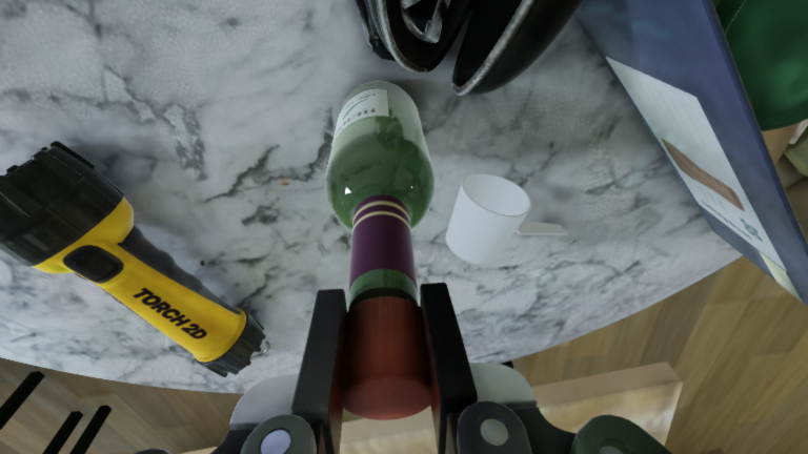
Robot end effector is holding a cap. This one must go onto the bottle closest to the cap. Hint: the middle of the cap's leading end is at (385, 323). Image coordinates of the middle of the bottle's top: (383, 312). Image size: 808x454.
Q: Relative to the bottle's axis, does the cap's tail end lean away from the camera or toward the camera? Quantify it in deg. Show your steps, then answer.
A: If it were straight, the cap would be seen about 50° from end-on
It's seen about 54° from end-on
Its tail end leans 54 - 50 = 4° away from the camera, so its leading end points toward the camera
Final answer: 4 degrees away

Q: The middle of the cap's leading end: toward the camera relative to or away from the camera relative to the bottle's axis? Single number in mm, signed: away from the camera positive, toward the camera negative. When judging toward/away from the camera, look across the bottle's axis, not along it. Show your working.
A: Leading end at (385, 323), bottle at (383, 312)
Gap along the axis ≈ 4.3 mm
Pushed straight on, it lands at (385, 312)
Its miss has a component of 0.4 px toward the camera
Scale that way ≈ 2.33 px/mm
Offset = 0.4 / 2.33 = 0.2 mm
Final answer: -0.2

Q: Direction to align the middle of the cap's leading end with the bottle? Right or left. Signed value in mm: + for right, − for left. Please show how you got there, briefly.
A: Leading end at (385, 323), bottle at (383, 312)
Gap along the axis ≈ 4.3 mm
Pushed straight on, it lands at (385, 312)
Its miss has a component of 1.2 px right
Scale that way ≈ 3.42 px/mm
Offset = 1.2 / 3.42 = 0.4 mm
Final answer: -0.4

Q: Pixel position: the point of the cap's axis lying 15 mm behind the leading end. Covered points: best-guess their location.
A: (387, 373)

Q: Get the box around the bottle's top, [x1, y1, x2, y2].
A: [348, 287, 418, 335]

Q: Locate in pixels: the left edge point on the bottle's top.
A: (348, 313)

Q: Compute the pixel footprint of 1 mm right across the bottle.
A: 3.4

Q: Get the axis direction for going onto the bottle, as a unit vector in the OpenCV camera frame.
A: [-0.06, -0.58, 0.81]
